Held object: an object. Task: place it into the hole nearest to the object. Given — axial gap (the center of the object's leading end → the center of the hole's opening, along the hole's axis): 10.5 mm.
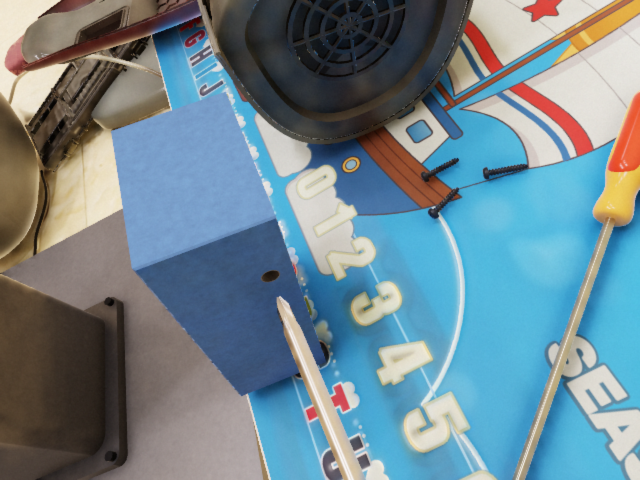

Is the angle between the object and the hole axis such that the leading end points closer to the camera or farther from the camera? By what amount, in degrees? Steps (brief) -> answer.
If it were straight, the object would be seen about 59° from end-on
It's seen about 64° from end-on
Its back end leans 64 - 59 = 5° farther from the camera, so its leading end points closer to the camera
Answer: closer, 5 deg
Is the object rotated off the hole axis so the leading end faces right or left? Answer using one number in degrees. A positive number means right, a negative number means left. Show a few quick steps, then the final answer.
Leading end at (278, 297)
30 mm back along its center line: (320, 397)
If it were straight, that would be at (313, 396)
The difference has a component of 5.6 px right
At about 4.08 px/mm, that's 5.6 / 4.08 = 1.4 mm
Its back end leans asin(1.4 / 30) = 3° that way, so its leading end points left
Answer: -3
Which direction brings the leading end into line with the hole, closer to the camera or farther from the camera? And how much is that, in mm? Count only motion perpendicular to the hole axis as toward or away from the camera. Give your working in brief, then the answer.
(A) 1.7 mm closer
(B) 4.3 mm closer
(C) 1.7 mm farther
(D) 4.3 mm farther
Leading end at (278, 297), hole at (270, 276)
Gap along the axis ≈ 10.5 mm
Pushed straight in, it lands at (267, 268)
Its miss has a component of 8.3 px closer to the camera
Scale that way ≈ 1.91 px/mm
Offset = 8.3 / 1.91 = 4.3 mm
Answer: D
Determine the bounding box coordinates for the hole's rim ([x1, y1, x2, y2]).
[261, 270, 279, 281]
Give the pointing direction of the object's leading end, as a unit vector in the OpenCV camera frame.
[-0.39, -0.78, 0.50]
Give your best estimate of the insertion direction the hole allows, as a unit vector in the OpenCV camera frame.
[-0.34, -0.74, 0.58]
